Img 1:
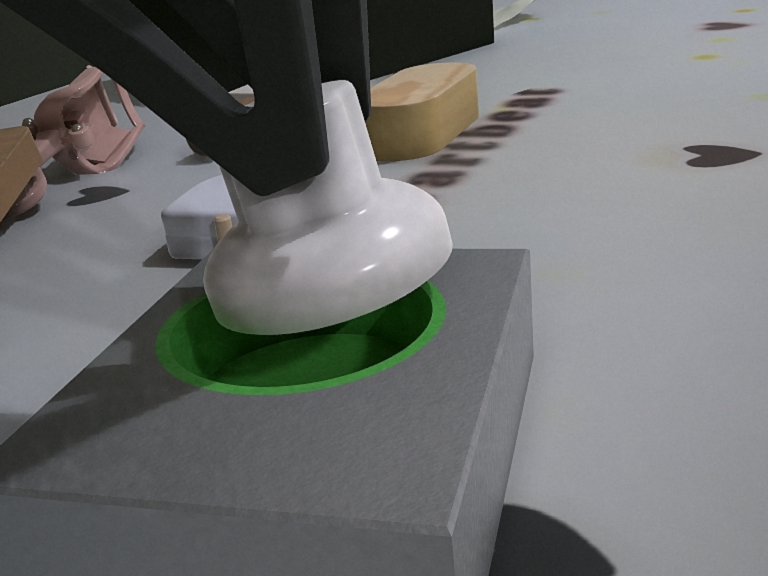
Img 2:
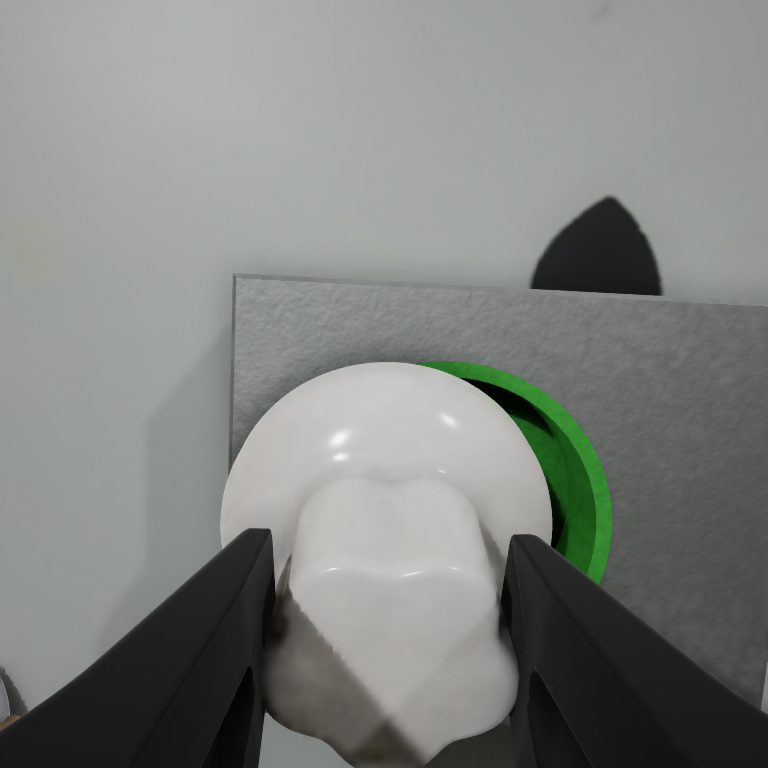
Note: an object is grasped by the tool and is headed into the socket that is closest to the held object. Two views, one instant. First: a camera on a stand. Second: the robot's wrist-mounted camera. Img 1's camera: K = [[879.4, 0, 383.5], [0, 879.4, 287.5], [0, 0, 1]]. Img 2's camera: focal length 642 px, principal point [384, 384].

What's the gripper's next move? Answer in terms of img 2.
Tilt the object's back end 10° to the near side, pivoting on its leading end. Move the object 9.0 mm right and 5.7 mm to the far side. Then guide it straight in.
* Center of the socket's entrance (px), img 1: [301, 318]
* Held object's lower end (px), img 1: [333, 275]
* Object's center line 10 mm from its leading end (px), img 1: [318, 230]
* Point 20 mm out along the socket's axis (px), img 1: [286, 223]
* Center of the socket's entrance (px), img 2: [443, 528]
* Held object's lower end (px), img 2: [386, 511]
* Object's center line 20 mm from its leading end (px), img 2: [387, 585]
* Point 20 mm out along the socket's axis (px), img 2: [455, 579]
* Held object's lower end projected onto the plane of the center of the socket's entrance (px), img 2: [386, 501]
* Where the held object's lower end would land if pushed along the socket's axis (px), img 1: [336, 297]
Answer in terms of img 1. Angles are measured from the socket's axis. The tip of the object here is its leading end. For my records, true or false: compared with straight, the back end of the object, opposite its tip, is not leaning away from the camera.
False
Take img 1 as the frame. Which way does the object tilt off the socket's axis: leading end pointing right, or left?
Right
